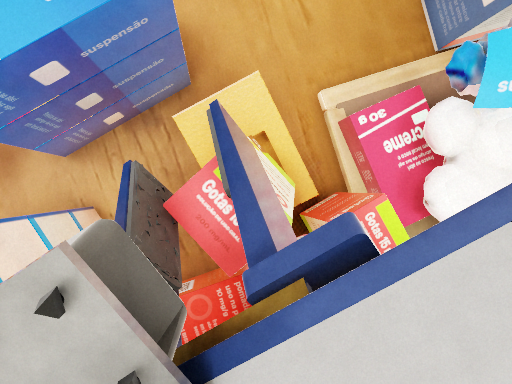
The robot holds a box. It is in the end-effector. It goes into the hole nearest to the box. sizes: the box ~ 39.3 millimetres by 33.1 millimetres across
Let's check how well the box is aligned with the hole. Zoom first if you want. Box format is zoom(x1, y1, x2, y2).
zoom(140, 130, 320, 310)
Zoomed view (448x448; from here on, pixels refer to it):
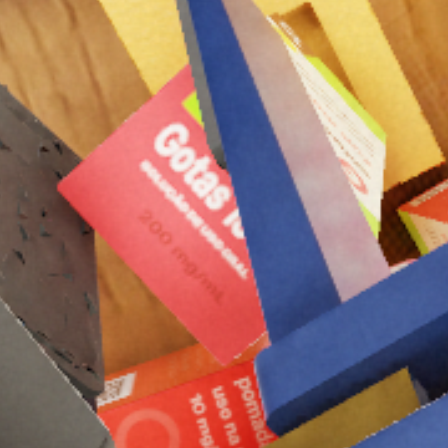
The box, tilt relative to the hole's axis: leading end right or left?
right
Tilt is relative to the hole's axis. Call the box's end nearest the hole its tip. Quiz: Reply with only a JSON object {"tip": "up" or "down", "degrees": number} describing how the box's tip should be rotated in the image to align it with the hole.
{"tip": "up", "degrees": 5}
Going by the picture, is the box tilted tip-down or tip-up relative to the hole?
tip-down
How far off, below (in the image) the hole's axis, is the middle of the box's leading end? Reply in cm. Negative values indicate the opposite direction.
+0.1
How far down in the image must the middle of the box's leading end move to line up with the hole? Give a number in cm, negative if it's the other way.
-0.1
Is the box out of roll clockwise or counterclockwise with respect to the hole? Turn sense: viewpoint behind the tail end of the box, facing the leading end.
counterclockwise
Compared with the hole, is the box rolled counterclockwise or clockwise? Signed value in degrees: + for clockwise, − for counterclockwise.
-16
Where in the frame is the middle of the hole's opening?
[284, 106]
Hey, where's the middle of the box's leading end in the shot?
[280, 118]
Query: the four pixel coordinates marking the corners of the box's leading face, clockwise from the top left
[175, 102], [276, 10], [387, 134], [285, 222]
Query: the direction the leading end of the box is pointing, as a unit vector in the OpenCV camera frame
[0.11, -0.20, 0.97]
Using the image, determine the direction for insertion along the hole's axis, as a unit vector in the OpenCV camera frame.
[0.00, -0.29, 0.96]
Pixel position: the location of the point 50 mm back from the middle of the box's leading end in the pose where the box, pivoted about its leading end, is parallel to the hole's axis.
[277, 184]
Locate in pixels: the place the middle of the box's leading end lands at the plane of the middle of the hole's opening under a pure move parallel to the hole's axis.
[281, 112]
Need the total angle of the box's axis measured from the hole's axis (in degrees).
8 degrees
